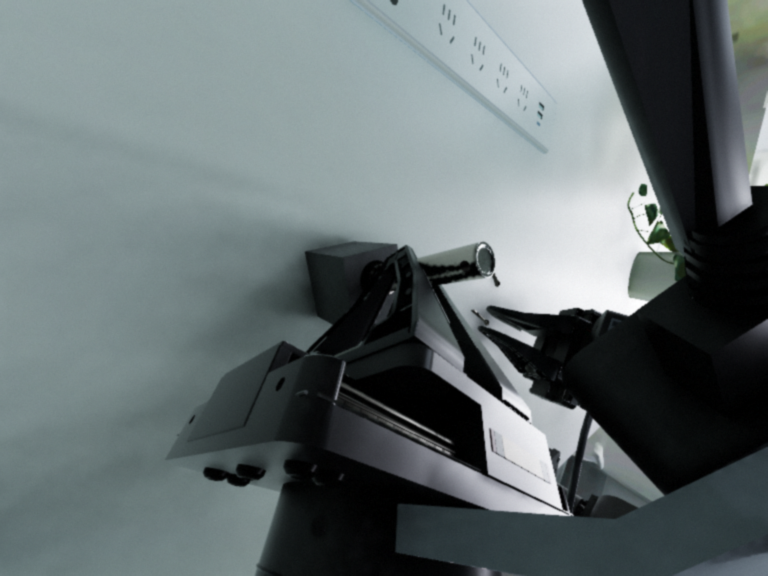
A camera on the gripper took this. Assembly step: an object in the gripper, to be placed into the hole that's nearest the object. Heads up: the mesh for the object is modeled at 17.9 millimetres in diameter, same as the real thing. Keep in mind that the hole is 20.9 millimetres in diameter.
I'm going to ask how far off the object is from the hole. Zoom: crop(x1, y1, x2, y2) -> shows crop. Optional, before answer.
crop(340, 220, 490, 370)
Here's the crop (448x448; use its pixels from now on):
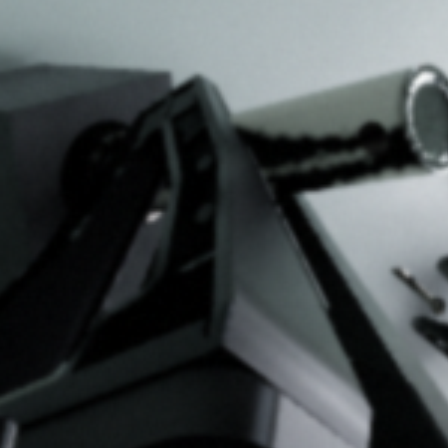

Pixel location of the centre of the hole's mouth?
[106, 176]

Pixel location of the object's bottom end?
[125, 180]

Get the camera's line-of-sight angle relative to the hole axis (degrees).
38°

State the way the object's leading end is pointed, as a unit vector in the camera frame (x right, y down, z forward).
[-0.62, 0.10, 0.78]

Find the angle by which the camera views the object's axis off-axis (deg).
39°

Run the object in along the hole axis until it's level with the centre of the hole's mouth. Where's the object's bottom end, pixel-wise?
[116, 178]

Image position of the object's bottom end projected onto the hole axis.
[115, 178]

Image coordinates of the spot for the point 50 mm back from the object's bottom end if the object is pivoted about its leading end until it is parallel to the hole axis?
[345, 230]

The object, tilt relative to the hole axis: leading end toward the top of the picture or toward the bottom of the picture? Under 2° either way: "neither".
down

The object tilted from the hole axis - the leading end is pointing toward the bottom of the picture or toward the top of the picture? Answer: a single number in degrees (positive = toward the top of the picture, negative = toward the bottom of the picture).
-15

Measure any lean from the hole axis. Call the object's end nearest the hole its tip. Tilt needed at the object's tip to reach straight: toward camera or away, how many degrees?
Toward, 3°

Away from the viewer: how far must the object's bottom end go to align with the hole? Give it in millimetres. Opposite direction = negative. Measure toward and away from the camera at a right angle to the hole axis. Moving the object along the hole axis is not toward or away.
-2.3
